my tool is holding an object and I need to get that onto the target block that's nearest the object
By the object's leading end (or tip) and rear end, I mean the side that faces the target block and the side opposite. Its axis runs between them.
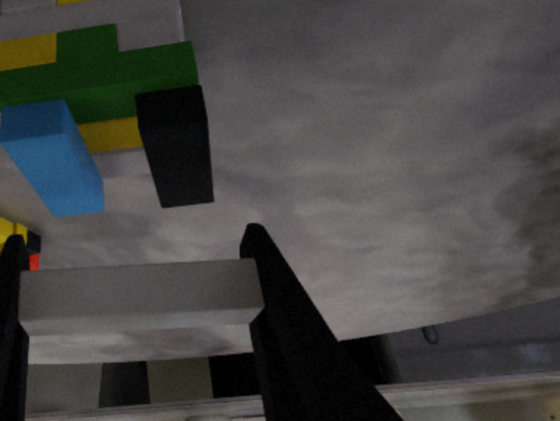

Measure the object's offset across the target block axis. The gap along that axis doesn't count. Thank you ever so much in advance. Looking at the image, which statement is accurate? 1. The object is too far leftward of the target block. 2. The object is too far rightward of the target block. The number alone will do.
2

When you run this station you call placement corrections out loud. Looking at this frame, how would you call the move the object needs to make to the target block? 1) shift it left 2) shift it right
1

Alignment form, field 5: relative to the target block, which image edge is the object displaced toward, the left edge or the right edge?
Right edge

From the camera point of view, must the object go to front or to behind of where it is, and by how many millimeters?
To behind, 4 mm

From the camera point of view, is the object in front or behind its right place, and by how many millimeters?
In front, 4 mm

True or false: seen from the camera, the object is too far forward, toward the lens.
True
